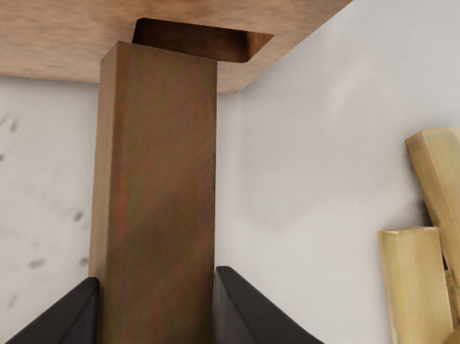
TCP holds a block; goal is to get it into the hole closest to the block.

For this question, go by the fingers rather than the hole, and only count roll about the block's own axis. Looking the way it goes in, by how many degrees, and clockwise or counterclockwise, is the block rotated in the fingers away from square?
It's rotated 23° clockwise away from square.
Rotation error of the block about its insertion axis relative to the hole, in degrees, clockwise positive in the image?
+14
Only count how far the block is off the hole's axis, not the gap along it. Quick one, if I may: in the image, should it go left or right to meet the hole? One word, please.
right
